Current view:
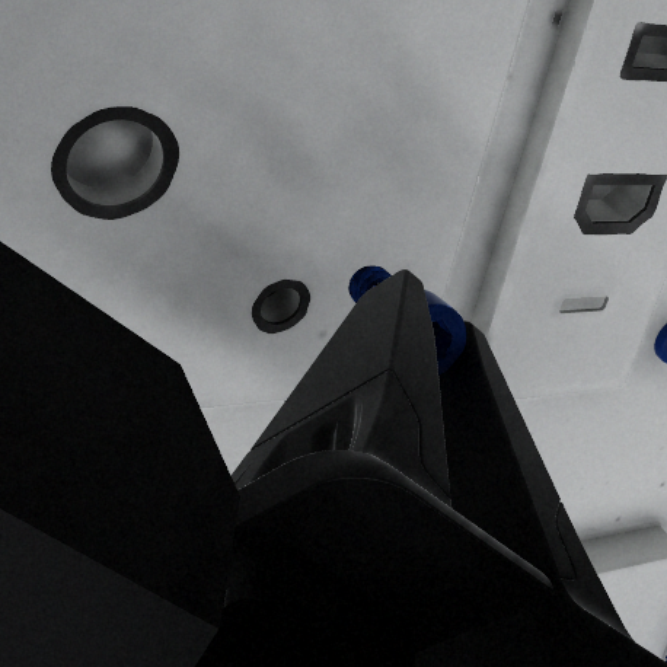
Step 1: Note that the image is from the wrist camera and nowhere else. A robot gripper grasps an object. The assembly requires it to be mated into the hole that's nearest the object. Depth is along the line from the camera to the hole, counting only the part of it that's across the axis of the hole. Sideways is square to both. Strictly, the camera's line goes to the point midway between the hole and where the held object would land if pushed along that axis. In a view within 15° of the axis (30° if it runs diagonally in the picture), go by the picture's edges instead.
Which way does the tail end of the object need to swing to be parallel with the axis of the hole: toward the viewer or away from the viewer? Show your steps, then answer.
If it were straight, the object would be seen about 42° from end-on
It's seen about 29° from end-on
Its tail end leans 42 - 29 = 13° toward the viewer, so its leading end points away from the viewer
So: away
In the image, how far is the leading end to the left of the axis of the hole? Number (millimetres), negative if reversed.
-16.3
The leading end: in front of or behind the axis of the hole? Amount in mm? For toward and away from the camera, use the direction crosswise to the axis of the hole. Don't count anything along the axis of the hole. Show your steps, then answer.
Leading end at (369,285), hole at (281,306)
Gap along the axis ≈ 18.2 mm
Pushed straight in, it lands at (330,237)
Its miss has a component of 26.8 px toward the viewer
Scale that way ≈ 3.8 px/mm
Offset = 26.8 / 3.8 = 7.1 mm
So: in front, 7.1 mm
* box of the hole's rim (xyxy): [260, 288, 301, 324]
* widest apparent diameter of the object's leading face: 44 px
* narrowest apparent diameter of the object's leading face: 38 px
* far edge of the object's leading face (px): (380,300)
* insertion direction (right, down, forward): [-0.42, -0.46, 0.78]
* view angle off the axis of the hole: 41 degrees
